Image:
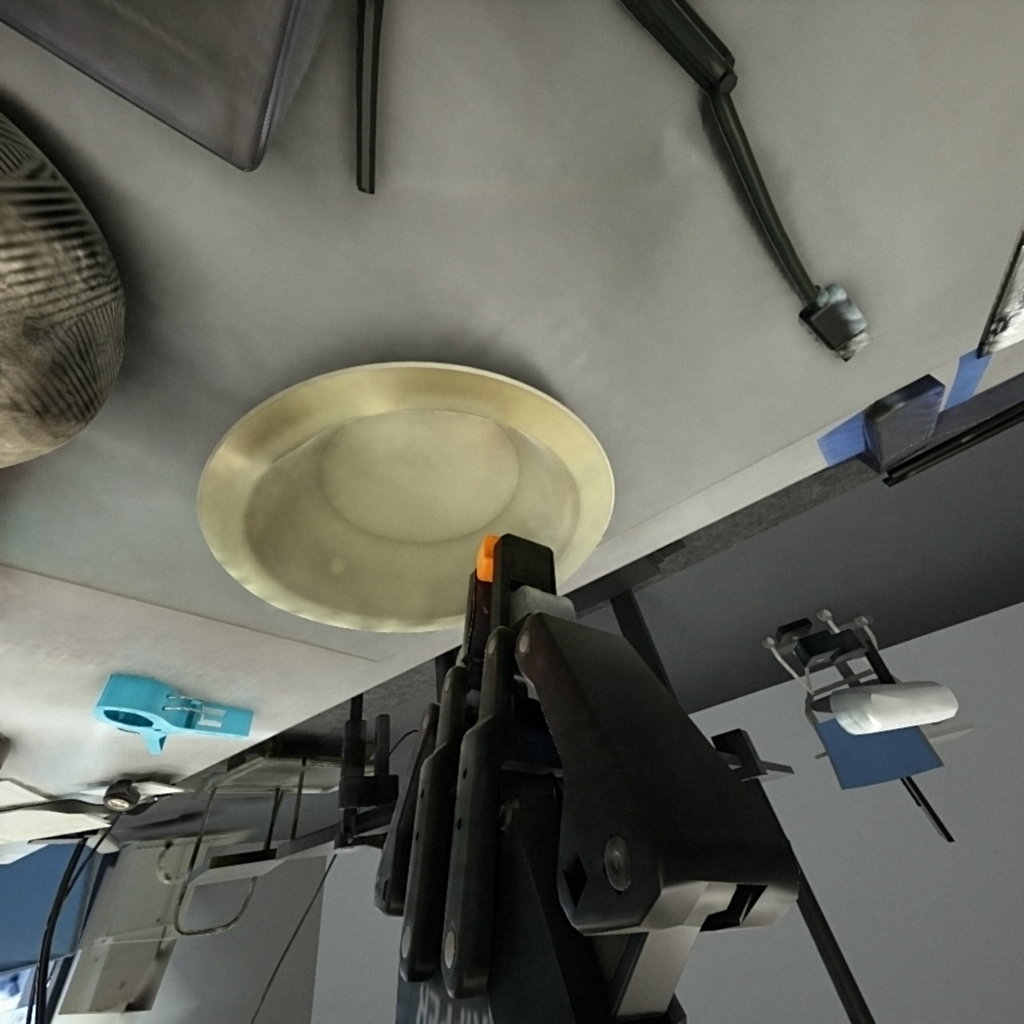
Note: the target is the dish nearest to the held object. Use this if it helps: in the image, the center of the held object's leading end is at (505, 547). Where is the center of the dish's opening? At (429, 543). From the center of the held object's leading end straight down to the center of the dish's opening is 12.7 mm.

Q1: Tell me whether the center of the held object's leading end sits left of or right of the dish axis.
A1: right
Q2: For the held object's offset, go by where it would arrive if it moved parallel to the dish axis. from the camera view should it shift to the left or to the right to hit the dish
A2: to the left
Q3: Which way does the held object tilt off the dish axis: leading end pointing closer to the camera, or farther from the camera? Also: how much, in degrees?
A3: 1° closer
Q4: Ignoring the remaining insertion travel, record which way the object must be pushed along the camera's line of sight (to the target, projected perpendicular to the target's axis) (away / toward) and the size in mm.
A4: Away, 7.4 mm
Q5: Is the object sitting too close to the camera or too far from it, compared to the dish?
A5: Too close
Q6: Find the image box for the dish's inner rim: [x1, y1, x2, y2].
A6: [248, 411, 581, 618]
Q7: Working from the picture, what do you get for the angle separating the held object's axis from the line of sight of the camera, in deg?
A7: 55
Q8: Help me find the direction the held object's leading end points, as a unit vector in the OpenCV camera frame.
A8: [-0.13, -0.76, 0.63]
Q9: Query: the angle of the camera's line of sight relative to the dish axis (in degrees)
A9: 52
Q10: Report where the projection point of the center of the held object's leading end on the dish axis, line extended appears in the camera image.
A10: (430, 568)
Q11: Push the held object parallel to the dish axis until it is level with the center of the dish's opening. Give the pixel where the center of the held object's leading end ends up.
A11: (500, 522)
